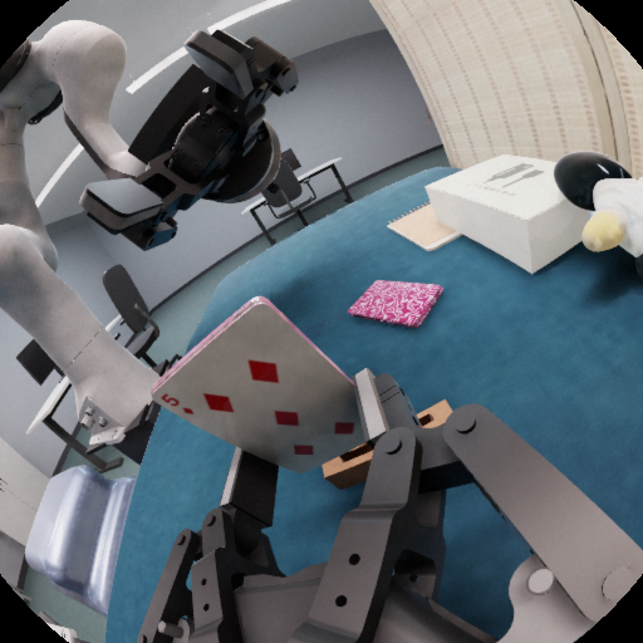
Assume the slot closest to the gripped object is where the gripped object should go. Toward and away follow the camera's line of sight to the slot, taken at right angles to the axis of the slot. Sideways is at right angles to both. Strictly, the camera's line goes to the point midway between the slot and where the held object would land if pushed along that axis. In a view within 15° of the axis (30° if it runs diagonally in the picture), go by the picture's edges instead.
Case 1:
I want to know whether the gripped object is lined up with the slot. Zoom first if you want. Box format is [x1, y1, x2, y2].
[90, 180, 480, 570]
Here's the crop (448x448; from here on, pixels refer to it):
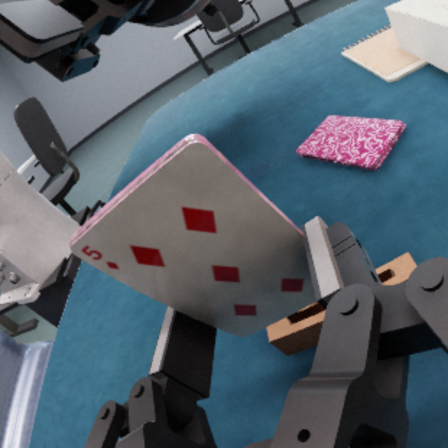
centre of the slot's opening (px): [340, 298]
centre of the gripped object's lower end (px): [292, 309]
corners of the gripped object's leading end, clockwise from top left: [241, 329], [347, 272], [351, 281], [242, 338]
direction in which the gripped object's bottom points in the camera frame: [0.57, 0.61, 0.55]
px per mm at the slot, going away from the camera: 1.6
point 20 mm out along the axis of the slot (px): [327, 279]
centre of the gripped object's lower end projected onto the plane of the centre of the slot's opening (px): [313, 330]
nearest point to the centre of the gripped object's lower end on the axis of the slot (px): [323, 273]

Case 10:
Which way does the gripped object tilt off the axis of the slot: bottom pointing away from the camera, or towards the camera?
away

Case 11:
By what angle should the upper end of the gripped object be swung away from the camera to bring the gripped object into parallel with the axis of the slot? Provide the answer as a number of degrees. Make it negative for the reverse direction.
2

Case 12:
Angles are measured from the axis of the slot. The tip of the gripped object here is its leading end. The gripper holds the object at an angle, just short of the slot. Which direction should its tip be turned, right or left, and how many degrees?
Left, 10 degrees

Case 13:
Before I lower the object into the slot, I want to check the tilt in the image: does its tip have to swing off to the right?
No

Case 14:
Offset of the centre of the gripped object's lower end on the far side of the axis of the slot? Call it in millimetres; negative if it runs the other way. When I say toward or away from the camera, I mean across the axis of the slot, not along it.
-5.3

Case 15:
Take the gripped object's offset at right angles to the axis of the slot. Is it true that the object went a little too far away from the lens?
No
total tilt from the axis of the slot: 10 degrees
